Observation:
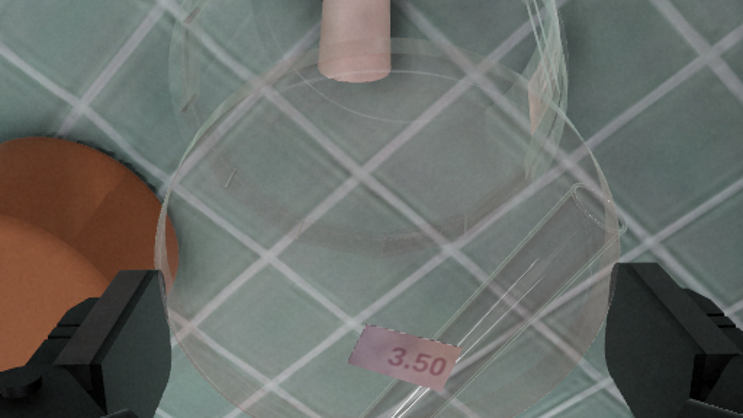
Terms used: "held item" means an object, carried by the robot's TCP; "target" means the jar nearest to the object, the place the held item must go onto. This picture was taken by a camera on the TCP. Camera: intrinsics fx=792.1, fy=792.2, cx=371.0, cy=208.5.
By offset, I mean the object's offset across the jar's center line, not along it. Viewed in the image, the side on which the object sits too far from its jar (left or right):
Right
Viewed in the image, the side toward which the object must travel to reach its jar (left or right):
Left
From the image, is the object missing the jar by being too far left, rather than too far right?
No
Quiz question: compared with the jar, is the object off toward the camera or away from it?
Away from it
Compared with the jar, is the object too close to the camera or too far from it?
Too far
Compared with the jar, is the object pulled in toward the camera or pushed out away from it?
Pushed out
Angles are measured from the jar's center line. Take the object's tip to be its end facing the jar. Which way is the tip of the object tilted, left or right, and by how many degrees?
Left, 7 degrees
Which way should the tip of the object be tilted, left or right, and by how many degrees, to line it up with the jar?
Right, 7 degrees
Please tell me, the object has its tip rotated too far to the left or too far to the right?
Too far to the left.
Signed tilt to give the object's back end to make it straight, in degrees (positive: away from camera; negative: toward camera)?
+7°
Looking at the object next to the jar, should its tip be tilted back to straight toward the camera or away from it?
Its tip should be tilted back toward the camera.
